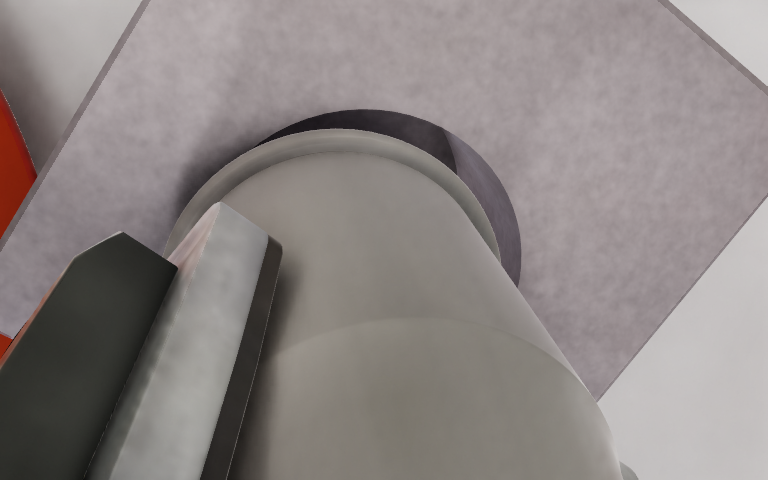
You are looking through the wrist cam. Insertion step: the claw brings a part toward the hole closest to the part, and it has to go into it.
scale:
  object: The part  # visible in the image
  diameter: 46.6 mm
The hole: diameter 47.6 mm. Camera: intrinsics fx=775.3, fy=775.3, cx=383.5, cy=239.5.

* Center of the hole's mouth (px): x=360, y=275
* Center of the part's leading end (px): x=333, y=292
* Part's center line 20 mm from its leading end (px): x=351, y=361
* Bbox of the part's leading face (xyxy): [162, 127, 495, 434]
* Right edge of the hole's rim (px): x=519, y=228
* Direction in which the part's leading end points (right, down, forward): [-0.16, -0.34, 0.93]
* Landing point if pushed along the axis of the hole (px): x=331, y=282
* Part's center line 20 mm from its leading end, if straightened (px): x=351, y=363
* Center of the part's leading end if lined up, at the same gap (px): x=364, y=284
